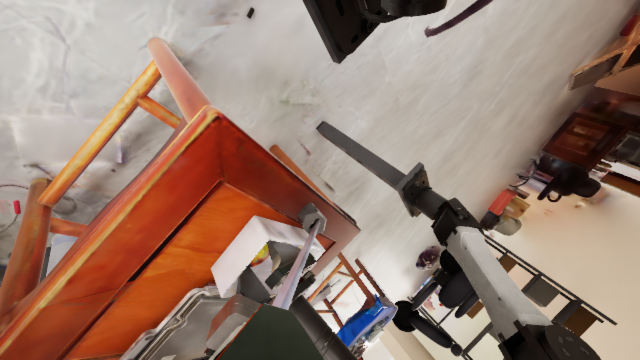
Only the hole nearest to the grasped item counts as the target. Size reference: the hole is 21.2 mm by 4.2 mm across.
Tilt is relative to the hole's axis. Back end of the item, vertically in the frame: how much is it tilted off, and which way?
3°, down

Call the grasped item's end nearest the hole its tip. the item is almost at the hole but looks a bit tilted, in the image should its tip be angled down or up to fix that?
its tip should be angled down.

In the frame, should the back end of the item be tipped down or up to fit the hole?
up

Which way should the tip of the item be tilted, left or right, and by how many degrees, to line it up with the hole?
Right, 3 degrees

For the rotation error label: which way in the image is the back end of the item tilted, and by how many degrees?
Right, 3°

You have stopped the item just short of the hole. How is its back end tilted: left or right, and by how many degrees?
Right, 3°

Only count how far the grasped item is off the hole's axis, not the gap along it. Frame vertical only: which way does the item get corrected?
Toward the top

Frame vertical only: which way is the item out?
Toward the bottom

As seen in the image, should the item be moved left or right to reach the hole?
Left

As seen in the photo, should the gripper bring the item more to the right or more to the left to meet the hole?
It should bring it more to the left.

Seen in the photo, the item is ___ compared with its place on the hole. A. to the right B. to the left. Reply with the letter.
A
